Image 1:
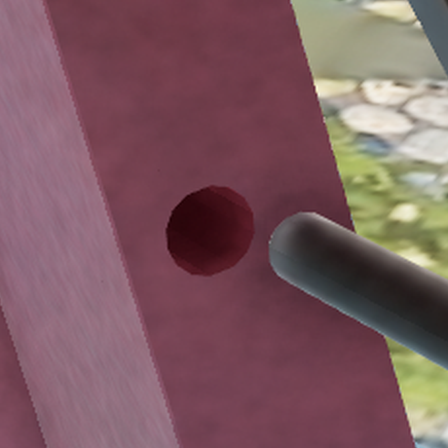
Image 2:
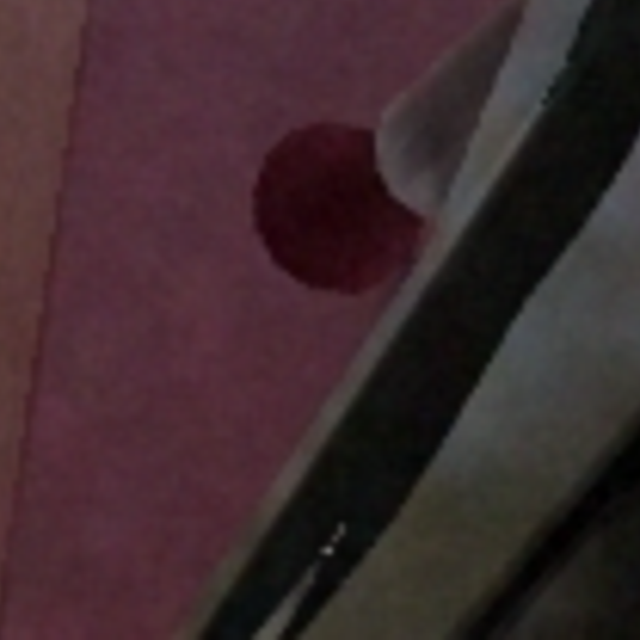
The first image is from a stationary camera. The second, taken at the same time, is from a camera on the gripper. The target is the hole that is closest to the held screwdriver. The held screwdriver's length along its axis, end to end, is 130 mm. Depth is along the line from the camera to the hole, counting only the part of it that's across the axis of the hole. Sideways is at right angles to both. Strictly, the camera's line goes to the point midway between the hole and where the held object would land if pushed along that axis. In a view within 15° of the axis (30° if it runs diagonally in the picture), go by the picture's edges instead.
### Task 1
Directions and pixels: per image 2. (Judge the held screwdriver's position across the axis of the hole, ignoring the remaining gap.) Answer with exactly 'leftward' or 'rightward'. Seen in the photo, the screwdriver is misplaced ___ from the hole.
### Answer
leftward
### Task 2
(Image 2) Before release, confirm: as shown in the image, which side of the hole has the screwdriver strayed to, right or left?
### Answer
Left
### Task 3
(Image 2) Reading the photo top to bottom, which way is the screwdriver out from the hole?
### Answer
Toward the bottom
